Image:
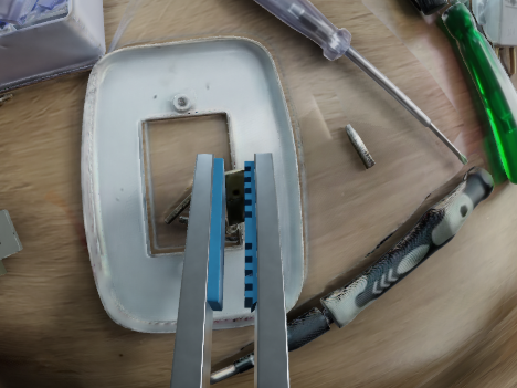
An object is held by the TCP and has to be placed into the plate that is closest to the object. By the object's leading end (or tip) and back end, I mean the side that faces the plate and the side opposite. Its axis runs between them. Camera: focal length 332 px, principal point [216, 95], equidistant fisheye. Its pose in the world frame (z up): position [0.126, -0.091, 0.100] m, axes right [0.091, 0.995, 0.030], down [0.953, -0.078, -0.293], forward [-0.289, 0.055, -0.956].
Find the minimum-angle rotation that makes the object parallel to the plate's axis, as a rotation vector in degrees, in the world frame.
[-2, -9, 0]
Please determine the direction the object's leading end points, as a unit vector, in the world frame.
[-0.16, 0.03, -0.99]
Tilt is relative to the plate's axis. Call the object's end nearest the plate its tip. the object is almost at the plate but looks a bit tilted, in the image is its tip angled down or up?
its tip is angled up.
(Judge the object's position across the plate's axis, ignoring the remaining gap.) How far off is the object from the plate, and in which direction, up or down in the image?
5.1 mm down
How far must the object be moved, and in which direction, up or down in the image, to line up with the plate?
5.1 mm up
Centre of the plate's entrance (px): [189, 182]
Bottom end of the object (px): [235, 195]
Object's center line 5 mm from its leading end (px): [236, 197]
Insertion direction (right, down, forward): [-0.03, 0.29, 0.96]
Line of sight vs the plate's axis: 3°
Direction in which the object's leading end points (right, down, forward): [-0.01, 0.14, 0.99]
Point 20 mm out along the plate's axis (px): [186, 180]
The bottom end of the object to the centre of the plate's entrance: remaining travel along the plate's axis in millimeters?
Unclear from nearly end-on: about 0 to 11 mm. A side view would help.
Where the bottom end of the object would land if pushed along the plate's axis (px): [233, 195]
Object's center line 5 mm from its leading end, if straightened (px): [236, 195]
